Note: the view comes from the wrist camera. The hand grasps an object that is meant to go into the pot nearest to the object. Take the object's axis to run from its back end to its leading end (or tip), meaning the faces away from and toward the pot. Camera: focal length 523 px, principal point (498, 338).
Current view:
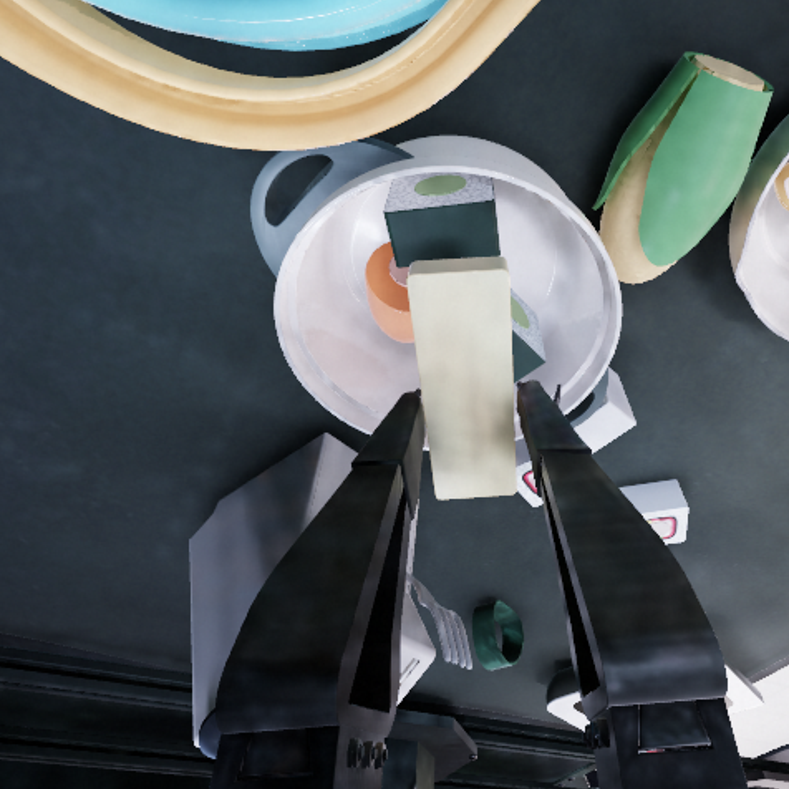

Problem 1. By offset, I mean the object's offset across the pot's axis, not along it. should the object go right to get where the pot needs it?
no
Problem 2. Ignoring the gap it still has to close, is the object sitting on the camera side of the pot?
Yes
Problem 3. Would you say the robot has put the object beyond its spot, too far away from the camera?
No
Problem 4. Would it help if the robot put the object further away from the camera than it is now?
Yes
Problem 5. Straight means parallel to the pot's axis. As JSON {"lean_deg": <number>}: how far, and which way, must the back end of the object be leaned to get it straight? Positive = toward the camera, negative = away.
{"lean_deg": -8}
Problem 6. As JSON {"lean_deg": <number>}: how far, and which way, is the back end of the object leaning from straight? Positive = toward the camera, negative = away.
{"lean_deg": 8}
